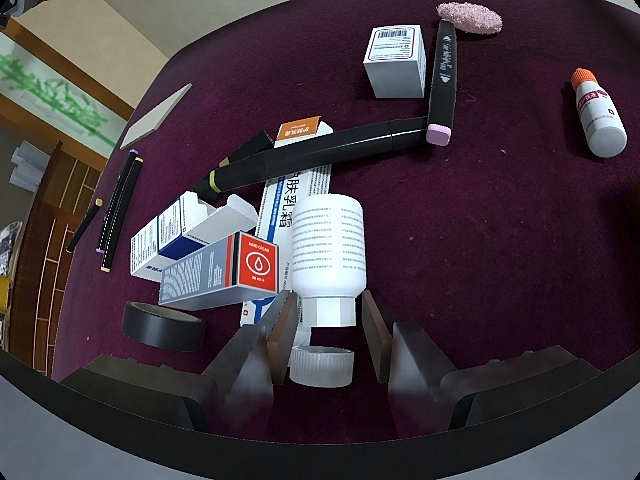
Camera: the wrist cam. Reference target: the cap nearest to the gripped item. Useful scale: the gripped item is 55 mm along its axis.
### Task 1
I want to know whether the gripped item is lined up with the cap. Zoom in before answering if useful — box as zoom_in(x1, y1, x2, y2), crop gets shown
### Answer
zoom_in(190, 160, 460, 430)
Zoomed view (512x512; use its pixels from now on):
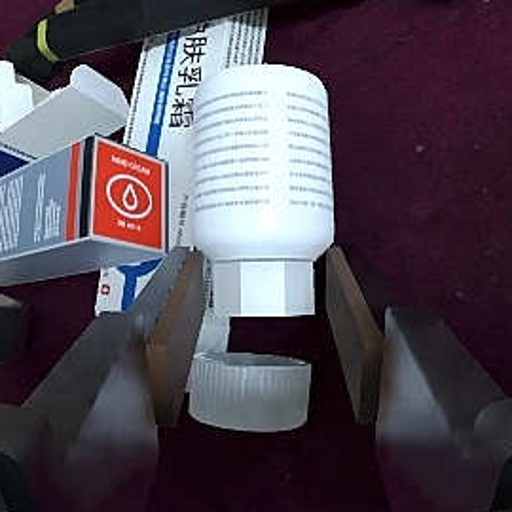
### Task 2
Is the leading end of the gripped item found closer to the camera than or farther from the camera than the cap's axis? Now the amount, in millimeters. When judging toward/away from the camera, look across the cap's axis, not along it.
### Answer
Hard to tell from this view: probably between 24.0 mm closer and 5.0 mm closer. A closer look or another angle would help.
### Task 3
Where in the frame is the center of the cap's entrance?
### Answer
(252, 359)
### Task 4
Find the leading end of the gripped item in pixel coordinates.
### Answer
(264, 314)
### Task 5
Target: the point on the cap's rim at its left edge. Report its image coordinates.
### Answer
(201, 354)
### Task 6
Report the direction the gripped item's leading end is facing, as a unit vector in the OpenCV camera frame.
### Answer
[0.01, 0.96, -0.28]
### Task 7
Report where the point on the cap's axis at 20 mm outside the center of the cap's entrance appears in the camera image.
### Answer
(258, 280)
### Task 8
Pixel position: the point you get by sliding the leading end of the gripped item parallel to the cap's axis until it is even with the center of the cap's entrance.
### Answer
(260, 364)
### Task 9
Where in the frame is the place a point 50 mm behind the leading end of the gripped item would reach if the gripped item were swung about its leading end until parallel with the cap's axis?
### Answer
(278, 110)
